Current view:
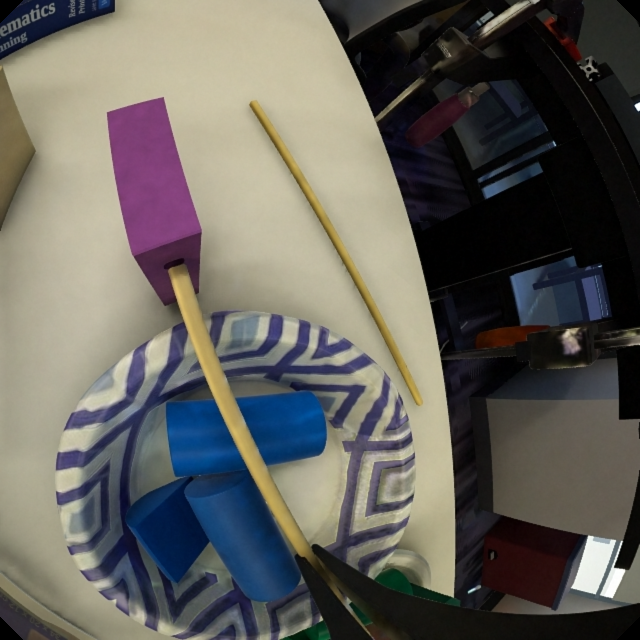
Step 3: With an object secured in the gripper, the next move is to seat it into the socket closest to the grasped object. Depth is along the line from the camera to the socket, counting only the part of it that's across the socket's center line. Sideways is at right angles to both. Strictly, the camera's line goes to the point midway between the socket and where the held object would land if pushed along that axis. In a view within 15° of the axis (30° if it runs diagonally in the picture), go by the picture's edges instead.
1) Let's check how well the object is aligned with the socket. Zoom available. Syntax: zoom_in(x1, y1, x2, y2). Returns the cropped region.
zoom_in(120, 240, 260, 380)
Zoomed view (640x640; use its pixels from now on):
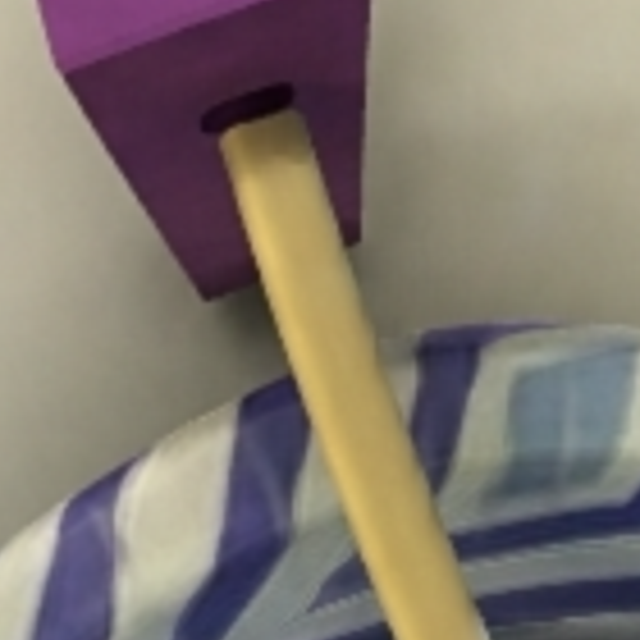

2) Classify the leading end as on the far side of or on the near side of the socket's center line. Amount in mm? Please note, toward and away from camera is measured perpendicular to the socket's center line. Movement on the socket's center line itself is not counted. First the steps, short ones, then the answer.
Leading end at (260, 126), socket at (247, 109)
Gap along the axis ≈ 2.4 mm
Pushed straight in, it lands at (247, 88)
Its miss has a component of 19.4 px to the near side
Scale that way ≈ 5.12 px/mm
Offset = 19.4 / 5.12 = 3.8 mm
Final answer: 3.8 mm to the near side

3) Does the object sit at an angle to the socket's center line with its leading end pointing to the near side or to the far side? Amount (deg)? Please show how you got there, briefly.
If it were straight, the object would be seen about 73° from end-on
It's seen about 77° from end-on
Its rear end leans 77 - 73 = 4° to the far side, so its leading end points to the near side
Final answer: 4° to the near side
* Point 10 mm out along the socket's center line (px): (300, 262)
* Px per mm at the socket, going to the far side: 4.9
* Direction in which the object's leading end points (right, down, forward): [-0.33, -0.94, -0.09]
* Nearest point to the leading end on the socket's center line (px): (259, 145)
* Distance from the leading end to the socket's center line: 3.8 mm
